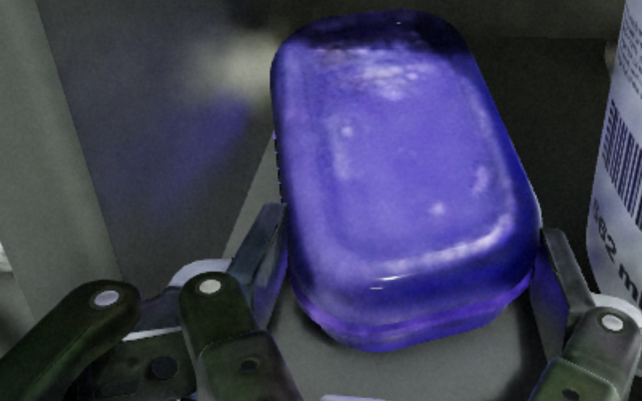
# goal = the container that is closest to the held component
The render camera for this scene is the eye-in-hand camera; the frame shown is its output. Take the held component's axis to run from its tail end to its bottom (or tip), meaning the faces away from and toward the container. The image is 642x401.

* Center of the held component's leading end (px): [393, 140]
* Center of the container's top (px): [391, 175]
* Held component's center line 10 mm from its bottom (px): [394, 120]
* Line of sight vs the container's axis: 48°
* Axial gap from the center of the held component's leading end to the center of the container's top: 15.1 mm
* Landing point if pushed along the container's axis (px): [393, 176]

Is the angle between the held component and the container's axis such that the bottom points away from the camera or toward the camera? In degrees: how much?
Away, 15°

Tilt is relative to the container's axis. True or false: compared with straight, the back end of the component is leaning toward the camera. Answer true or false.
true

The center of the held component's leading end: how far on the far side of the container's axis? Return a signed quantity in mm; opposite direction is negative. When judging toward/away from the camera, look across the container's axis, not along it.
-0.5

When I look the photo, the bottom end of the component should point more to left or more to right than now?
right

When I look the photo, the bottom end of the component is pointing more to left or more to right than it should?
left
